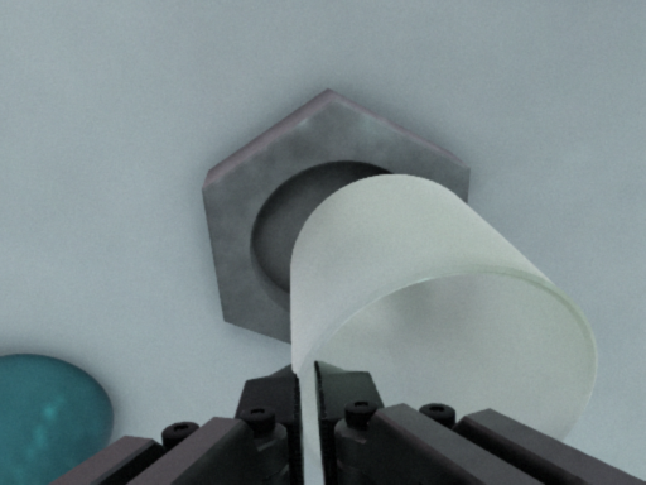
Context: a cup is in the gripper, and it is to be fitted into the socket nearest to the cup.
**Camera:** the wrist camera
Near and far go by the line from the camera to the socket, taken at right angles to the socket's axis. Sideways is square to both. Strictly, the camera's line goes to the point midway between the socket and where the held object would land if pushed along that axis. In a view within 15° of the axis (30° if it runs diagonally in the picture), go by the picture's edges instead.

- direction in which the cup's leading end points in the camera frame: [-0.10, -0.44, 0.89]
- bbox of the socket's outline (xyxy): [250, 160, 429, 323]
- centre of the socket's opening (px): [341, 248]
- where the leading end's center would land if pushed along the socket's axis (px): [375, 241]
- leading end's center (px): [385, 262]
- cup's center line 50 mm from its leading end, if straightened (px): [420, 338]
